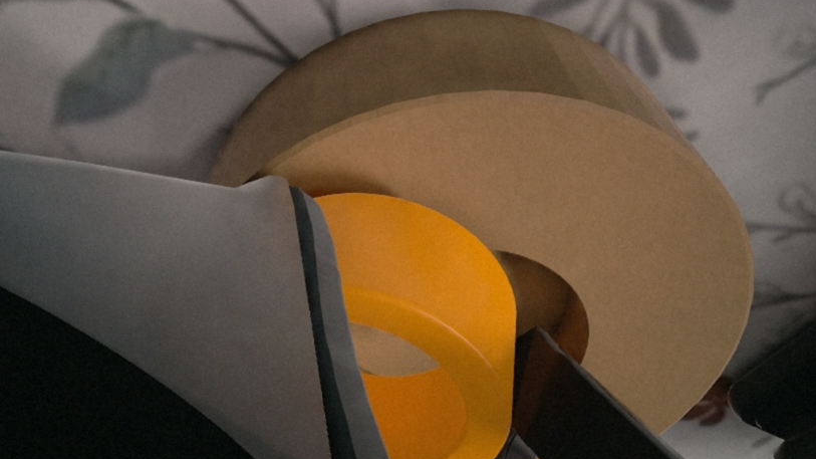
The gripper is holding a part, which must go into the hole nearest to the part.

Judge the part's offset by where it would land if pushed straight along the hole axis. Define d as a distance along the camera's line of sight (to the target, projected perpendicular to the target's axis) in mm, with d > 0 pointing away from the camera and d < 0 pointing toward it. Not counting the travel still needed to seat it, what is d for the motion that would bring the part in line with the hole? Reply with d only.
16.2
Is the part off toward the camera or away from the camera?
toward the camera
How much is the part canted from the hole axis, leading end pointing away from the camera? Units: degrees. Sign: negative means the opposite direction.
-0.1
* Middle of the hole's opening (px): (453, 351)
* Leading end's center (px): (372, 306)
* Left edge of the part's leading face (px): (244, 302)
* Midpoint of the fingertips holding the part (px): (386, 295)
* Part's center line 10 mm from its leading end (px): (358, 359)
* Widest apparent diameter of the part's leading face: 281 px
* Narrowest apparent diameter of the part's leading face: 199 px
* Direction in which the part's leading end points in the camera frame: [0.25, -0.65, 0.72]
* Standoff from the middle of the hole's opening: 0.54 cm
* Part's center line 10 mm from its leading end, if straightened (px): (375, 358)
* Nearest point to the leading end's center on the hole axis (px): (458, 376)
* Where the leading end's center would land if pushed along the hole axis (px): (370, 281)
